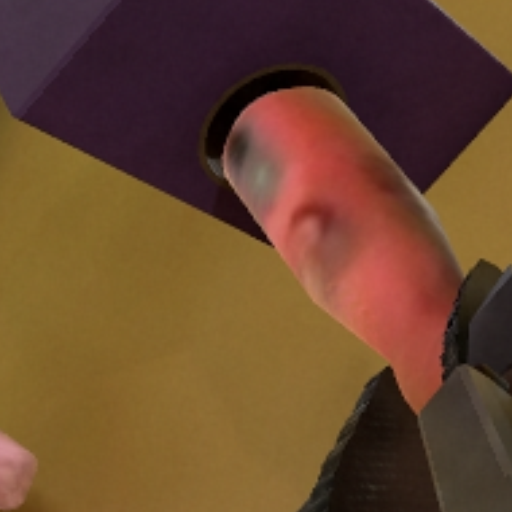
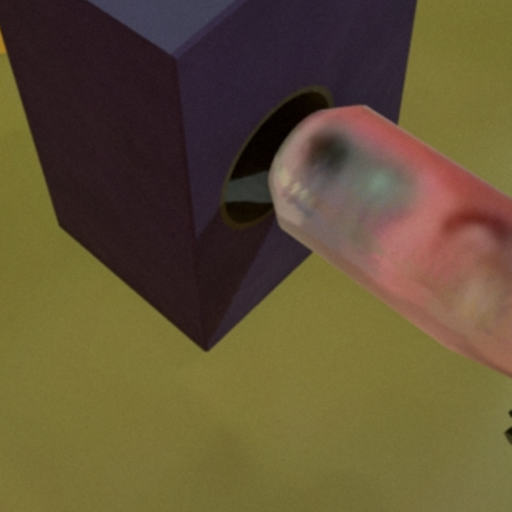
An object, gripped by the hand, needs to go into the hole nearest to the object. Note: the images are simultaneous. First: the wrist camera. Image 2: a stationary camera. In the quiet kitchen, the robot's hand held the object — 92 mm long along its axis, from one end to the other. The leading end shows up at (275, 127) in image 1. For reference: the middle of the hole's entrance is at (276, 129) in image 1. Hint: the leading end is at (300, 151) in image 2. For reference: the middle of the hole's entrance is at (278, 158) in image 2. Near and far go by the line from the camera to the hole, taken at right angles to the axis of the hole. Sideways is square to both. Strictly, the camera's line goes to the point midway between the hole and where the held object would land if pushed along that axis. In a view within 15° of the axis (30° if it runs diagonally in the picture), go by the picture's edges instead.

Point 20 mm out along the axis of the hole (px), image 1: (333, 202)
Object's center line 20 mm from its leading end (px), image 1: (333, 203)
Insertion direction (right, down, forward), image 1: [-0.49, -0.53, 0.69]
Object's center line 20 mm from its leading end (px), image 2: (412, 229)
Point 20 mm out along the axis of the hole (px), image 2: (388, 232)
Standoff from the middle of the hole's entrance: 3.2 mm
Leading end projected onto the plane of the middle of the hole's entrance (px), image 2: (283, 140)
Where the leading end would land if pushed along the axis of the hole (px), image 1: (267, 116)
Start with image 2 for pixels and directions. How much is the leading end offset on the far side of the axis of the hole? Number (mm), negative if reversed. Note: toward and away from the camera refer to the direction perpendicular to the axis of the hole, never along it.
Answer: -2.6
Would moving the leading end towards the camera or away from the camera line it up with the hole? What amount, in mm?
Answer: 2.6 mm away
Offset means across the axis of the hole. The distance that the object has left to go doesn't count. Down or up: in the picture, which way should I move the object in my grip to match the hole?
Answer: down
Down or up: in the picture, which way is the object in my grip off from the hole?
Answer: up
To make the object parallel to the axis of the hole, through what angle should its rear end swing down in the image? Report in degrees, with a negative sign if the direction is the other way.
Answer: -1
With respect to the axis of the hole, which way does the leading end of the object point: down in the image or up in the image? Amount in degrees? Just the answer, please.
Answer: 1° up
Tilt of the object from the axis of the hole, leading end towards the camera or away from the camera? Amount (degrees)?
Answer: 0°
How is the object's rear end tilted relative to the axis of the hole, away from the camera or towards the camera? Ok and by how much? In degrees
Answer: 0°
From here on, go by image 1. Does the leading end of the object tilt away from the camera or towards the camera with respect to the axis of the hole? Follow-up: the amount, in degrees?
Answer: 0°
